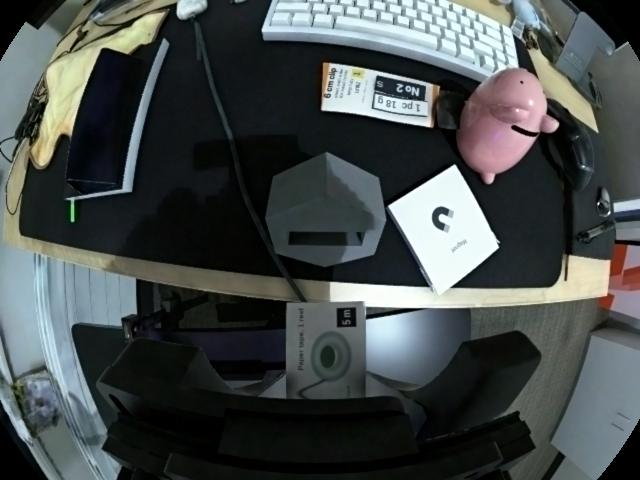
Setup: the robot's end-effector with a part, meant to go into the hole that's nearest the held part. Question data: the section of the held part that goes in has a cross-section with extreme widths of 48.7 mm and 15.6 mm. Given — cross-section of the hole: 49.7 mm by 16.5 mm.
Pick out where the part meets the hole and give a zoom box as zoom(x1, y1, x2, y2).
zoom(240, 140, 540, 440)
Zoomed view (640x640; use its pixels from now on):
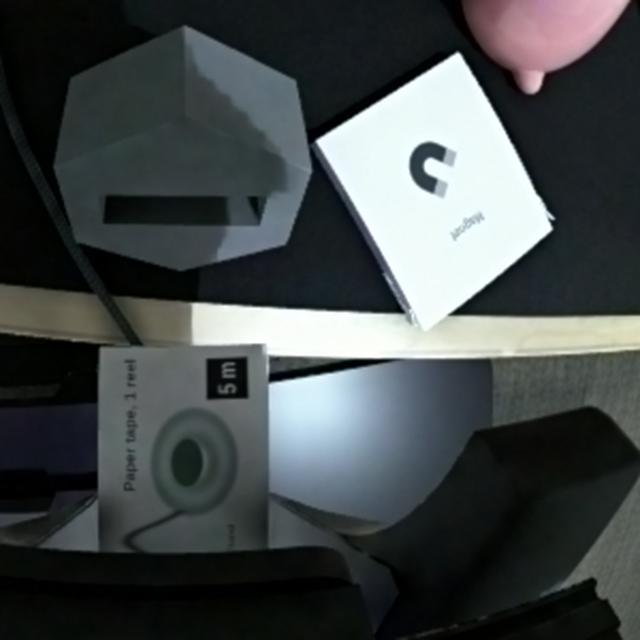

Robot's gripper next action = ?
Tilt the part's tail end 13° toward the viewer, pivoting on its leading end. Move the part 0.5 mm to the left and 18.8 mm toward the viewer. Then guide it straight in.

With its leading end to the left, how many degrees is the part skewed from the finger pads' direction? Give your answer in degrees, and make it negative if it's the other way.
0

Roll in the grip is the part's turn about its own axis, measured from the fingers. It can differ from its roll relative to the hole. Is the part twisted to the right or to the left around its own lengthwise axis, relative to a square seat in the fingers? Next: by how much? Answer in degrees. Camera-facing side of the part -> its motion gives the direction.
left, 2°
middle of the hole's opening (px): (182, 210)
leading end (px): (183, 347)
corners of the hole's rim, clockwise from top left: (97, 194), (267, 196), (260, 226), (103, 224)
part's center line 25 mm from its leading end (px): (183, 430)
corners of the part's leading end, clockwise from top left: (98, 344), (267, 342), (260, 348), (106, 349)
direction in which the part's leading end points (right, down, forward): [0.00, -0.94, 0.34]
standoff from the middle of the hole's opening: 36.5 mm
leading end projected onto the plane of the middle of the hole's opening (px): (183, 241)
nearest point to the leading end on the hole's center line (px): (181, 325)
